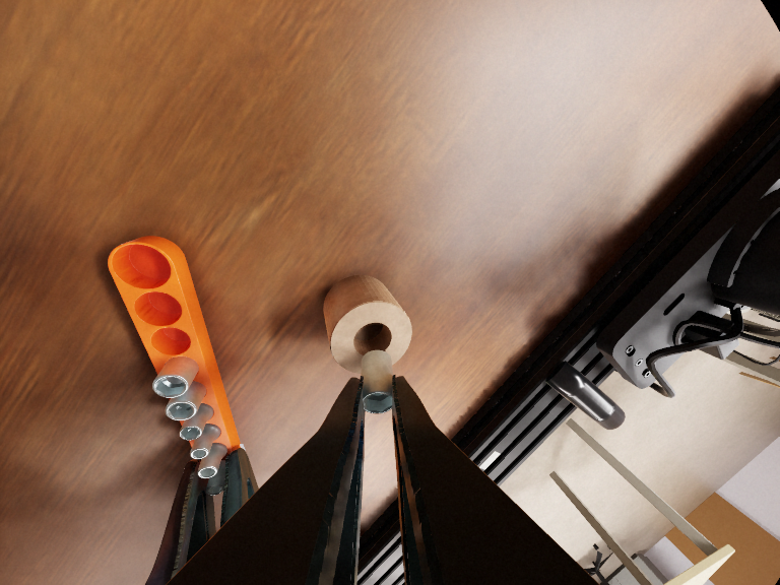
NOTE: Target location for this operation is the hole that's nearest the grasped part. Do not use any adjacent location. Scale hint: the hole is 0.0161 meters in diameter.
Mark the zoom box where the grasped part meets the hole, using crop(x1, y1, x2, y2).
crop(320, 270, 450, 400)
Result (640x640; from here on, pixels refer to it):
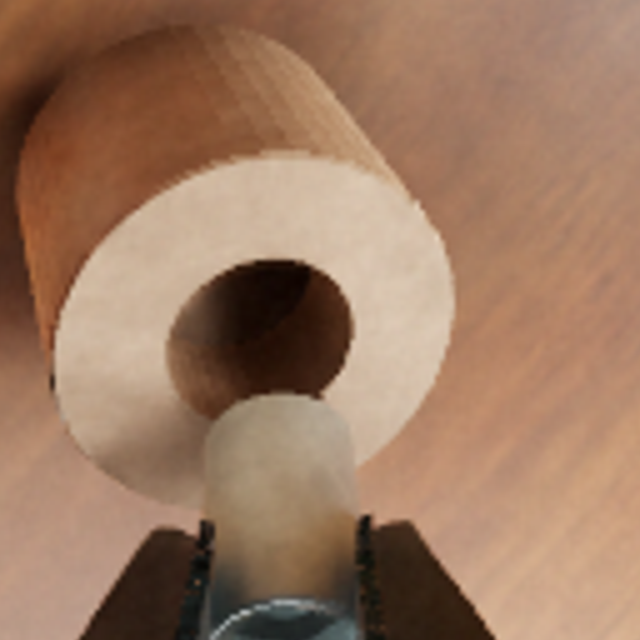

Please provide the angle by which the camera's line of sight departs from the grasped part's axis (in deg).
45

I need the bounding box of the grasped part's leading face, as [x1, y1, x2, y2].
[204, 388, 352, 496]

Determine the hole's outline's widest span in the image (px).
195

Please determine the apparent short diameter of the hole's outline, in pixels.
158

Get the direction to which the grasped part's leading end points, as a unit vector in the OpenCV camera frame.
[-0.07, -0.51, 0.86]

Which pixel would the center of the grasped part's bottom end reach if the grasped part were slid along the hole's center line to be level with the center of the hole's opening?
(269, 421)

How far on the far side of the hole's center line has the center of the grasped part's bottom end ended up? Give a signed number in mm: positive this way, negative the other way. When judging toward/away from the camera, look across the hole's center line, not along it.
8

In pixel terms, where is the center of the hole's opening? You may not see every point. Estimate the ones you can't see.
(261, 343)

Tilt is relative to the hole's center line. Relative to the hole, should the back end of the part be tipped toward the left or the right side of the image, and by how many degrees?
Toward the right side, 15 degrees

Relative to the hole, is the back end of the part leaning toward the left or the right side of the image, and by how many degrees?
Toward the left side, 15 degrees

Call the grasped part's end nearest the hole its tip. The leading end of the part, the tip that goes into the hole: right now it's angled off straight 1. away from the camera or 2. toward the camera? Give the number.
2

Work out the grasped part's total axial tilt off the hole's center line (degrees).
15
